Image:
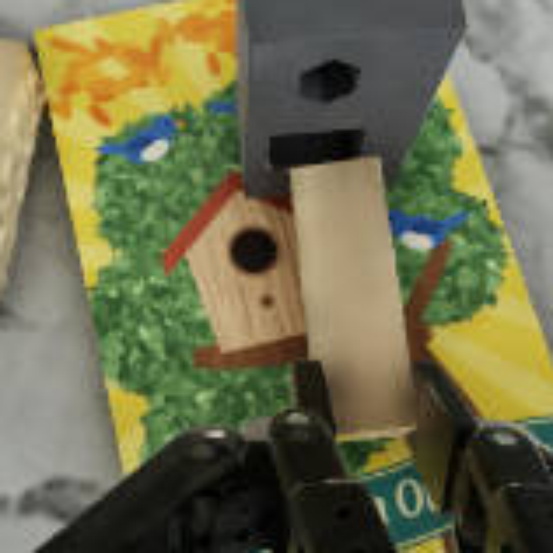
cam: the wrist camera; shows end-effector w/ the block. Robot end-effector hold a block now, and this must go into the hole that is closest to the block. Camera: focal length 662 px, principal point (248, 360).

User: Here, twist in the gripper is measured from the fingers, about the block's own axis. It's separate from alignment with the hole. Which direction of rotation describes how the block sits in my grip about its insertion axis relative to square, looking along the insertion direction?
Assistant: Counterclockwise
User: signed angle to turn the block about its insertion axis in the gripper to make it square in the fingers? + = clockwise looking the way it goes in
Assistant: +8°
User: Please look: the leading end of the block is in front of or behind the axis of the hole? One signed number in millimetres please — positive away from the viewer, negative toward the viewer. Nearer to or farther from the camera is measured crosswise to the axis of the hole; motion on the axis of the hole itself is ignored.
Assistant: 8.5
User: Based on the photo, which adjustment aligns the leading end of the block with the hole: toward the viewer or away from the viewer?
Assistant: Toward
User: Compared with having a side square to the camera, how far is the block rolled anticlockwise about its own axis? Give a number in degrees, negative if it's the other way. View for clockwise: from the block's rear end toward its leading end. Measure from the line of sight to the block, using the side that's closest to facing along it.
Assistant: -4
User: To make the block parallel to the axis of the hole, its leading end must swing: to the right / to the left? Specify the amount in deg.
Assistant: 0 degrees
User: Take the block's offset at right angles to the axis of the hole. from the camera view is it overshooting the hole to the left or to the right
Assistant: to the right
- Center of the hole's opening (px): (315, 148)
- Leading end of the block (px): (333, 175)
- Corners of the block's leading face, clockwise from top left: (288, 167), (379, 154), (375, 182), (292, 194)
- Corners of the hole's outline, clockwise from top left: (269, 136), (367, 127), (356, 160), (267, 167)
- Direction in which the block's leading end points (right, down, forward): [-0.09, -0.96, 0.26]
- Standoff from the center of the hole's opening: 4.3 mm
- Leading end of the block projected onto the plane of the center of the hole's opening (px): (331, 161)
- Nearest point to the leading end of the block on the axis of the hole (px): (317, 162)
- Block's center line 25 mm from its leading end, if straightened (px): (345, 257)
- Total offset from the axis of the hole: 9.4 mm
